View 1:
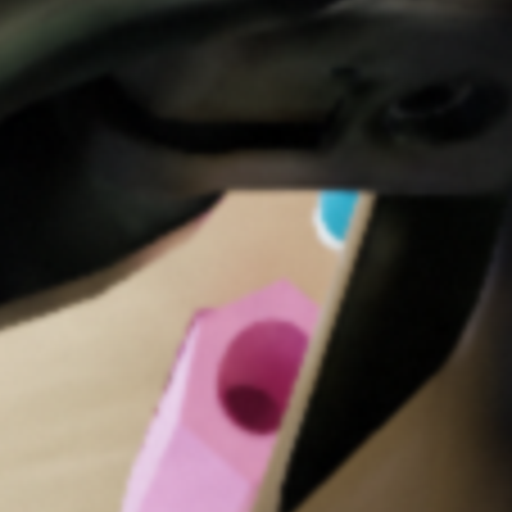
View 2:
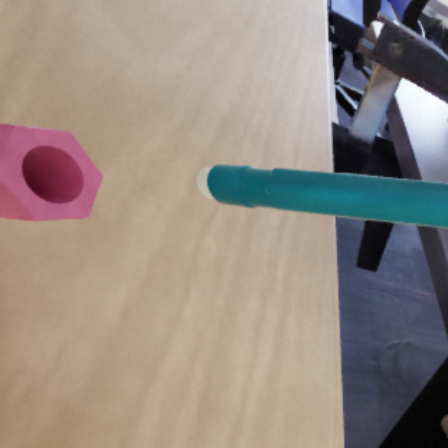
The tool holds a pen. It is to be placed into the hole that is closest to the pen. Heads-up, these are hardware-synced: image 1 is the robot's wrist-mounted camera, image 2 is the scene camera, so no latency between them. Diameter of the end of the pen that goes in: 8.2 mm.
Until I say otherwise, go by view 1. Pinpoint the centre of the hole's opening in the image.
[268, 375]
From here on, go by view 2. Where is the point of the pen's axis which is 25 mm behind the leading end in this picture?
[315, 193]
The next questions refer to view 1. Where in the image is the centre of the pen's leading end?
[342, 220]
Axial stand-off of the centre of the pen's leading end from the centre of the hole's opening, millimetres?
34 mm
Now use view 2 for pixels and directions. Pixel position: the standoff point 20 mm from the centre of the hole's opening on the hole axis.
[145, 184]
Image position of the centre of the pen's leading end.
[208, 183]
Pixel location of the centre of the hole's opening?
[54, 175]
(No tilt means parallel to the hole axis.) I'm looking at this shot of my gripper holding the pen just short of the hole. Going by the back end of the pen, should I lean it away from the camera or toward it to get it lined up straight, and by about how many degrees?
Away from the camera, 8°
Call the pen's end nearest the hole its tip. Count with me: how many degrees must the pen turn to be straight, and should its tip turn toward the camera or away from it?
8 degrees, toward the camera.
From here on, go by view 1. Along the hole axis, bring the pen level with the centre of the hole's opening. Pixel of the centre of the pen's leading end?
[260, 389]
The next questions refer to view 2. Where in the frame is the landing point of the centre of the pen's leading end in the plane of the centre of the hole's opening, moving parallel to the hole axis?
[51, 167]
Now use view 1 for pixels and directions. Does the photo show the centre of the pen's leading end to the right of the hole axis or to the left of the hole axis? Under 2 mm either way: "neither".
neither
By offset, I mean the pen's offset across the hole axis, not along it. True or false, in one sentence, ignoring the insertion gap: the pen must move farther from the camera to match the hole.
True, it must move farther from the camera.
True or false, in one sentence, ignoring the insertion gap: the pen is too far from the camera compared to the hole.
False, it is not too far from the camera.
